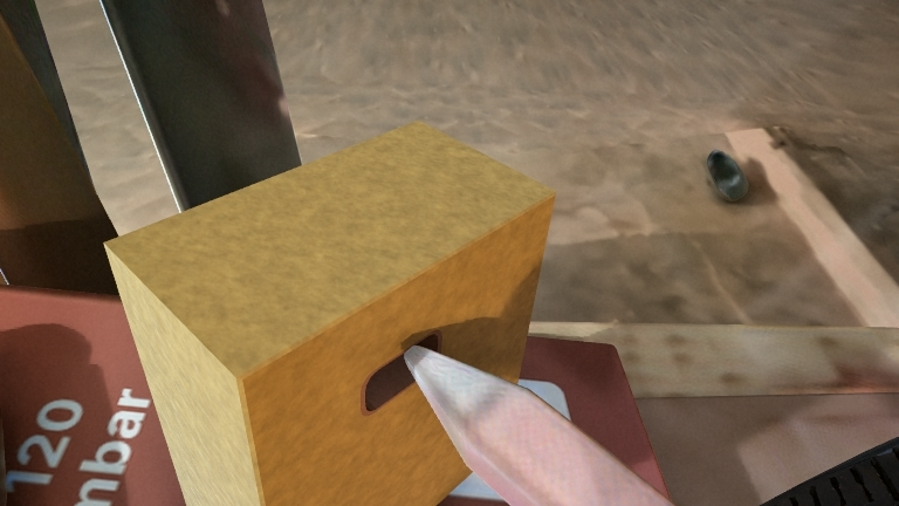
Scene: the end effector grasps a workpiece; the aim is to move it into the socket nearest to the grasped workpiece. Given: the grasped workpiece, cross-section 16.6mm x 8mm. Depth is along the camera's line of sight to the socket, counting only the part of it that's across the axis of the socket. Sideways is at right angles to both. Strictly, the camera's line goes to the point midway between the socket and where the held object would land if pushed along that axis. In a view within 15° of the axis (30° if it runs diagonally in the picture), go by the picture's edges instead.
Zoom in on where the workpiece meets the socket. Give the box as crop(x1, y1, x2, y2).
crop(330, 166, 670, 506)
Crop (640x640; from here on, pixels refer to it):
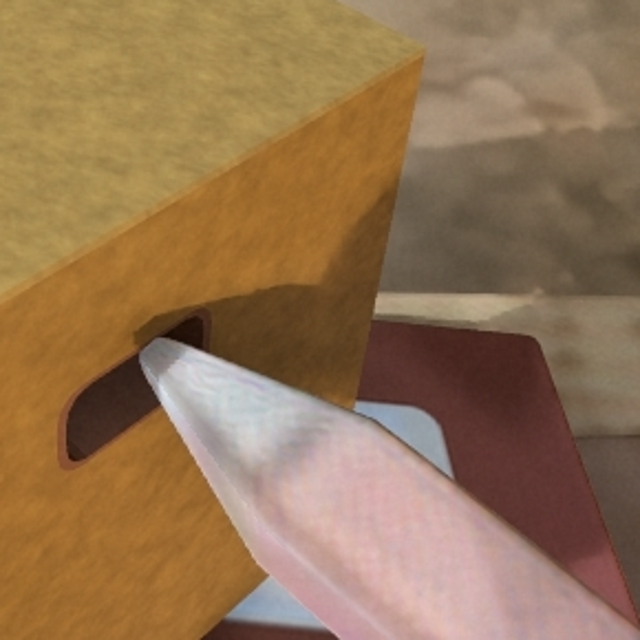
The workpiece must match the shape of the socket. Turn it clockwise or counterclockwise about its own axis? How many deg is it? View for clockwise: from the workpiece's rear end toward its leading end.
Clockwise, 8.3 degrees
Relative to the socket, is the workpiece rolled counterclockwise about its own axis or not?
Yes
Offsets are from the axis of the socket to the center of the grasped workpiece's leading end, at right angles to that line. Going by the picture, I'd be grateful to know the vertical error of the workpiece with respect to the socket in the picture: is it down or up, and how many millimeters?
Up, 4 mm
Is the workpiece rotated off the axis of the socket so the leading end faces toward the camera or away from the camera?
Toward
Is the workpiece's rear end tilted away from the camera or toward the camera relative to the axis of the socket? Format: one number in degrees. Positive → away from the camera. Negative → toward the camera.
5.8
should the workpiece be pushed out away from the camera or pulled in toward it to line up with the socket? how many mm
pushed out away from the camera, 10 mm
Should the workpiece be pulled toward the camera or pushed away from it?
pushed
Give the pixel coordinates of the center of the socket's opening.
(137, 387)
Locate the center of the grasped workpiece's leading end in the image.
(148, 347)
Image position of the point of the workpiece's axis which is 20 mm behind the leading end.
(302, 477)
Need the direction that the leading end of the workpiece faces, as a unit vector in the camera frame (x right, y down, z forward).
[-0.73, -0.53, 0.43]
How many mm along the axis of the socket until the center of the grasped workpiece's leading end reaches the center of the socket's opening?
4 mm
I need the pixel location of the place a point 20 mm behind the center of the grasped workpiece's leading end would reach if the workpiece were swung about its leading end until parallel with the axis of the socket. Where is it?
(301, 467)
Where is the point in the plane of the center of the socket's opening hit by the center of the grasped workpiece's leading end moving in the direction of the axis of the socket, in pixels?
(123, 328)
